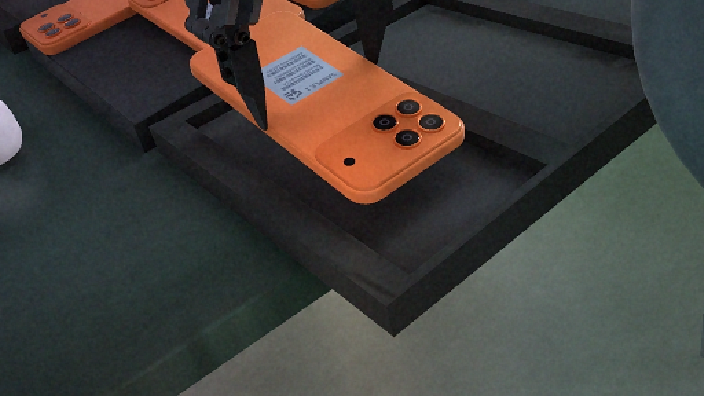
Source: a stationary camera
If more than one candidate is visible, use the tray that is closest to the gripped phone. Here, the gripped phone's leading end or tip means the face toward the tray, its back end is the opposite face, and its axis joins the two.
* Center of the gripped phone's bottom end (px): (320, 102)
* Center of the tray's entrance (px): (345, 143)
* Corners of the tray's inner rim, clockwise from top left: (182, 123), (303, 56), (553, 169), (409, 275)
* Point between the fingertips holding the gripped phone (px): (318, 102)
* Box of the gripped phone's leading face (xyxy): [185, 18, 472, 213]
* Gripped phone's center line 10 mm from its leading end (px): (318, 88)
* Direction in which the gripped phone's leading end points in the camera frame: [0.07, 0.69, 0.72]
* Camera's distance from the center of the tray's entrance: 47.5 cm
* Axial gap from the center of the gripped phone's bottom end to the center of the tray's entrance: 25.1 mm
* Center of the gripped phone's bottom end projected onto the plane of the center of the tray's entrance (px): (329, 139)

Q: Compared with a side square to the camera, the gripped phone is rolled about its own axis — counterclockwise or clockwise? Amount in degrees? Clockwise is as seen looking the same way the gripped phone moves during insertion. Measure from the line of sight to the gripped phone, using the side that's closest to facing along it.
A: Counterclockwise, 35°

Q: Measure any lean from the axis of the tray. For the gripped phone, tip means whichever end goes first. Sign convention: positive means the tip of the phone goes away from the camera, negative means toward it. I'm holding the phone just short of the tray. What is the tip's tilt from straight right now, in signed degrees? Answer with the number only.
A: 10

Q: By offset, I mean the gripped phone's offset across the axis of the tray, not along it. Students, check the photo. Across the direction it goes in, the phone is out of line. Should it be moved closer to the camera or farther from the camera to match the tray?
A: Closer

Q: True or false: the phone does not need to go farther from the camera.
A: True

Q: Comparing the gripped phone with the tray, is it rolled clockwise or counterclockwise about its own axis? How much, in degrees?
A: Counterclockwise, 1°

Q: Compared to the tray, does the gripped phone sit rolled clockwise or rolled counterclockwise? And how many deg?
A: Counterclockwise, 1°

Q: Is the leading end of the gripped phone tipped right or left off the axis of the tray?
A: Left

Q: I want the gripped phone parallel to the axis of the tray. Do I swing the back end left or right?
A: Left
